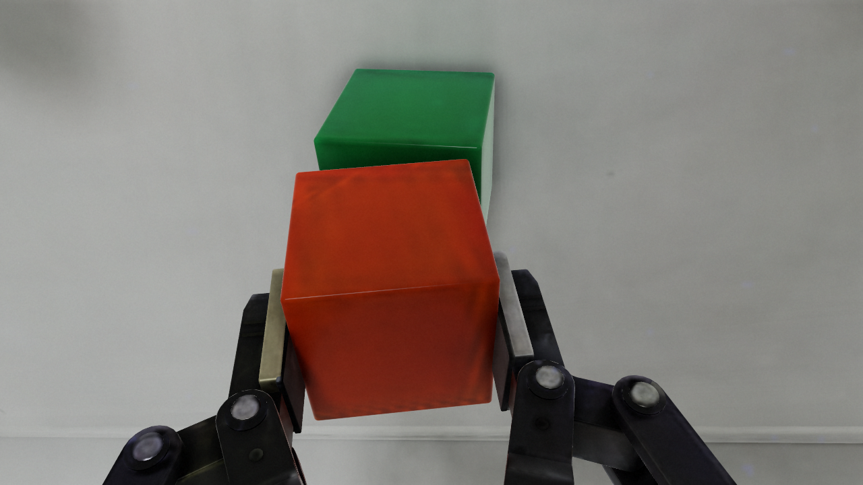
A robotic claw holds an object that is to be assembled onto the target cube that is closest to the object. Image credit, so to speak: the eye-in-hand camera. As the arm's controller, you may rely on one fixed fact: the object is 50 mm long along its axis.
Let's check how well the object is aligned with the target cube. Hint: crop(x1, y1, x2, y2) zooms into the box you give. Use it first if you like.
crop(250, 40, 600, 390)
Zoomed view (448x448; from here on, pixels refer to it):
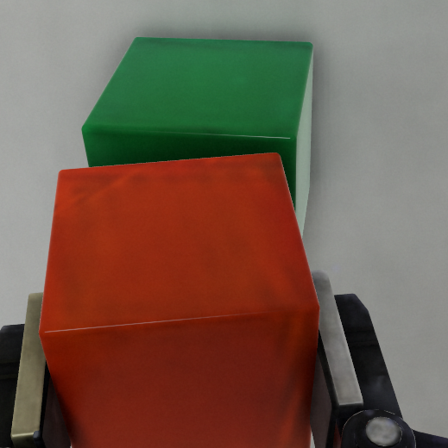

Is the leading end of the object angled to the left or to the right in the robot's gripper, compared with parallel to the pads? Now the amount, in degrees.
0.0°

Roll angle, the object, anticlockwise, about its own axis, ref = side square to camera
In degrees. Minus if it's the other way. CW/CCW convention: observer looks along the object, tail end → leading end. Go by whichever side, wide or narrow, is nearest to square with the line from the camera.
+1.2

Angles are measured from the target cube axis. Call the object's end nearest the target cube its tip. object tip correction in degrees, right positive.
14.4

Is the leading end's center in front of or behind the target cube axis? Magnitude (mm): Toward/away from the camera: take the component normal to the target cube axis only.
3.0 mm behind

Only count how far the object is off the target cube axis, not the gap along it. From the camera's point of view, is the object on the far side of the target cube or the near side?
The far side

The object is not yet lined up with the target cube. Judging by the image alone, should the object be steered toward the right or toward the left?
Toward the right

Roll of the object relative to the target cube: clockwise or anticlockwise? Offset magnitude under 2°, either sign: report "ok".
ok

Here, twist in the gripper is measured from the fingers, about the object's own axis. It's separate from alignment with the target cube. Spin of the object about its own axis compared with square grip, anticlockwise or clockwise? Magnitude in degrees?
0.1° anticlockwise
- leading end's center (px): (177, 242)
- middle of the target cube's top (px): (193, 217)
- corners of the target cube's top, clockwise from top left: (77, 126), (296, 136), (294, 297), (109, 283)
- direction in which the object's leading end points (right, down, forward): [-0.10, -0.66, 0.75]
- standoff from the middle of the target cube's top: 7.4 mm
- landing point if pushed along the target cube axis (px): (184, 224)
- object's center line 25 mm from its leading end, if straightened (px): (153, 314)
